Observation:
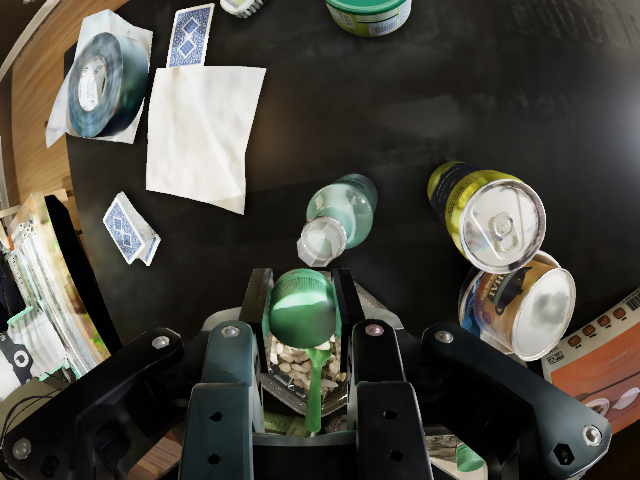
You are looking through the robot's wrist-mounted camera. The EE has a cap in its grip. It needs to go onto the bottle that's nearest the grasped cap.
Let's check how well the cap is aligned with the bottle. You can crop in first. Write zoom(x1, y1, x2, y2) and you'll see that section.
zoom(230, 210, 380, 360)
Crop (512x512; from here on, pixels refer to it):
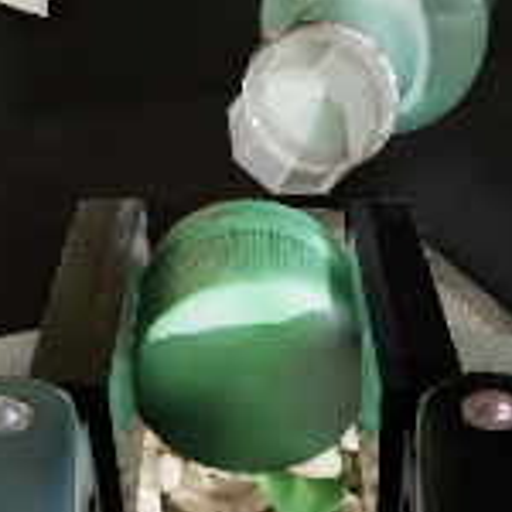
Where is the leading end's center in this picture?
[249, 293]
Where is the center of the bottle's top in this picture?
[293, 134]
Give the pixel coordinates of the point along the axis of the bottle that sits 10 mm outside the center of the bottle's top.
[275, 158]
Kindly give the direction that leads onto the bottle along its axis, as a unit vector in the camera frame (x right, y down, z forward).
[0.24, -0.31, 0.92]
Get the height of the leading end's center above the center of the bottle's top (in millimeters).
35.9
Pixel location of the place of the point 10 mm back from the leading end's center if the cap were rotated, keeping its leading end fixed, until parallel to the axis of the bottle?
[223, 336]
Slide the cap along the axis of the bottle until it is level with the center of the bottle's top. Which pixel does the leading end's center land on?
[317, 178]
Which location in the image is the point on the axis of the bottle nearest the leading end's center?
[216, 238]
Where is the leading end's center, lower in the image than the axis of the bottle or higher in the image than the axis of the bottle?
lower
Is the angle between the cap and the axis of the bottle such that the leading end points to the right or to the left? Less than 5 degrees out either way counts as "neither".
left
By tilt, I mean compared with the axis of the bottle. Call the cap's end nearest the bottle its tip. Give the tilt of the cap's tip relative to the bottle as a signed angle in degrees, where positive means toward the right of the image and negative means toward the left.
-16°
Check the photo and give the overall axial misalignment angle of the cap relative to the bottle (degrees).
16
